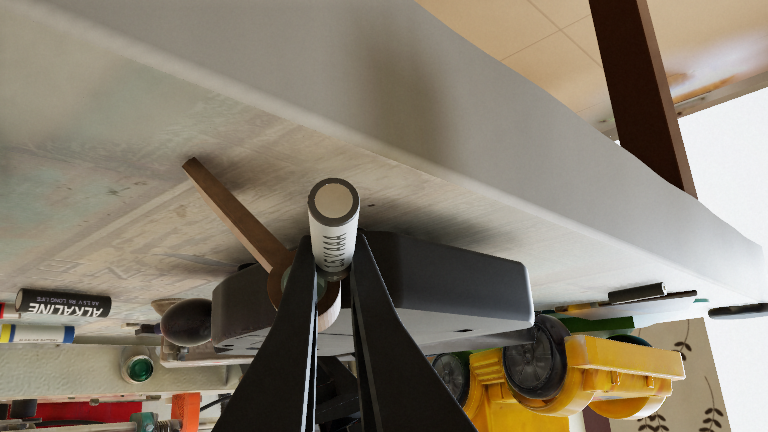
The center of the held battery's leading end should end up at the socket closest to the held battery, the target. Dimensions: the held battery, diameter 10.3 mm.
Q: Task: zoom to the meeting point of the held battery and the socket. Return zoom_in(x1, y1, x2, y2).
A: zoom_in(290, 160, 470, 340)
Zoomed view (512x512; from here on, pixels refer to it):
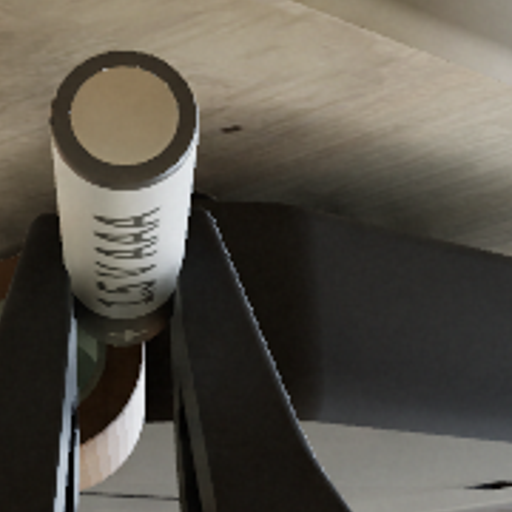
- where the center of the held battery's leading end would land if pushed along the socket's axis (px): [124, 331]
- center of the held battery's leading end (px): [123, 298]
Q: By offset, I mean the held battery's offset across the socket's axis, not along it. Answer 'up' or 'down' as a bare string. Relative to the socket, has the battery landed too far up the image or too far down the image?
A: up
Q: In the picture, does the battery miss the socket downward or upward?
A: It misses upward in the picture.
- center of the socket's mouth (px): [40, 351]
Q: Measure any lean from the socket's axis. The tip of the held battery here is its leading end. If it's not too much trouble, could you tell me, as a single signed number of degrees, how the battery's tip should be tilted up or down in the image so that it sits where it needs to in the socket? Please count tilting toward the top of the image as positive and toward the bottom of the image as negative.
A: +3°
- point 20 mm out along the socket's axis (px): [27, 304]
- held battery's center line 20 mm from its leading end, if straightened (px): [120, 240]
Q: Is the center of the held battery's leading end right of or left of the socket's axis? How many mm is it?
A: right, 8 mm
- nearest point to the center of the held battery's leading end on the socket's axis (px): [31, 320]
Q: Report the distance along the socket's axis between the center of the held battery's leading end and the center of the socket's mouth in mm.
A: Hard to tell when looking along the axis: roughly 10 to 28 mm. A look from the side would settle it.
